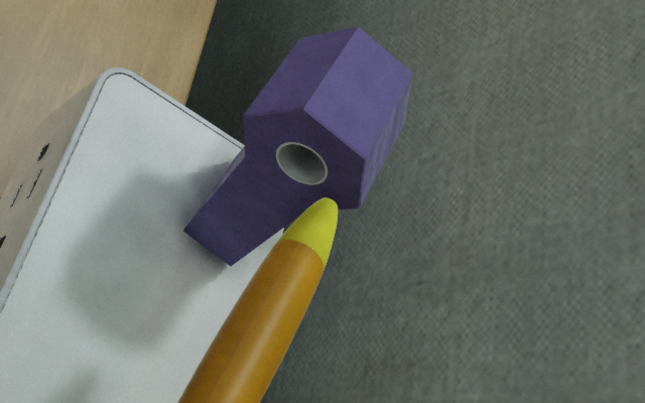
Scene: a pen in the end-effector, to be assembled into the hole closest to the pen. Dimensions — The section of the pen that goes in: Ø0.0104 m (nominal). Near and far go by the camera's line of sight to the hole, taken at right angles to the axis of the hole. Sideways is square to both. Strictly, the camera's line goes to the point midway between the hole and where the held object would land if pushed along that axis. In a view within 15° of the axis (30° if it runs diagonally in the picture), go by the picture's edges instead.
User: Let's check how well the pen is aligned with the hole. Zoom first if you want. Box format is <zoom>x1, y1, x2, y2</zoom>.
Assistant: <zoom>180, 60, 480, 360</zoom>
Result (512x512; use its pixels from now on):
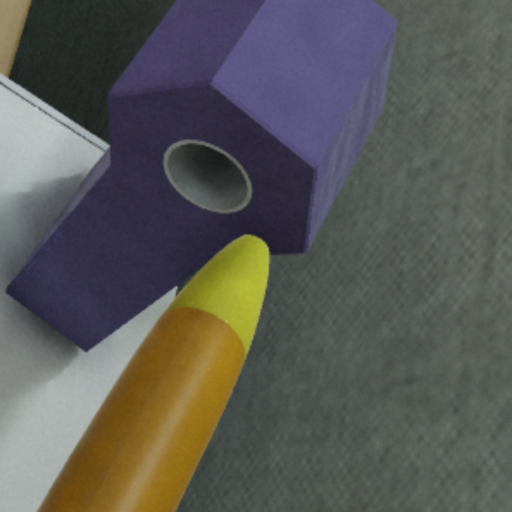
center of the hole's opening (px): (207, 177)
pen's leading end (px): (253, 246)
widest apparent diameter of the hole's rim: 88 px
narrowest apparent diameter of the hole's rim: 55 px
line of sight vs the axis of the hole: 51°
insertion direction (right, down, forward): [0.40, -0.69, 0.60]
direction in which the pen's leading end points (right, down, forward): [0.37, -0.66, 0.65]
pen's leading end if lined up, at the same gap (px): (173, 231)
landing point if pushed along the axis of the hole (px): (285, 189)

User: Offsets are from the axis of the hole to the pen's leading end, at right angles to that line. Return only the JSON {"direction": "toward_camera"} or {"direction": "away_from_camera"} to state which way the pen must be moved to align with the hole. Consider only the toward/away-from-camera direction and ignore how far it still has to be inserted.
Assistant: {"direction": "away_from_camera"}

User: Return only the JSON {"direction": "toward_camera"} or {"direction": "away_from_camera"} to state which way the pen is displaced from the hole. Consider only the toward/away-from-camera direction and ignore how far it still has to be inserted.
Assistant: {"direction": "toward_camera"}

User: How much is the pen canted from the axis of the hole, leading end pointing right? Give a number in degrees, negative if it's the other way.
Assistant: -1

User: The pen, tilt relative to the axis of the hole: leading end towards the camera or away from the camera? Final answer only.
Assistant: away

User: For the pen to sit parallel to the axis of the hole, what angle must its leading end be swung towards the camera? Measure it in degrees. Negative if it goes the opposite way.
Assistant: 4
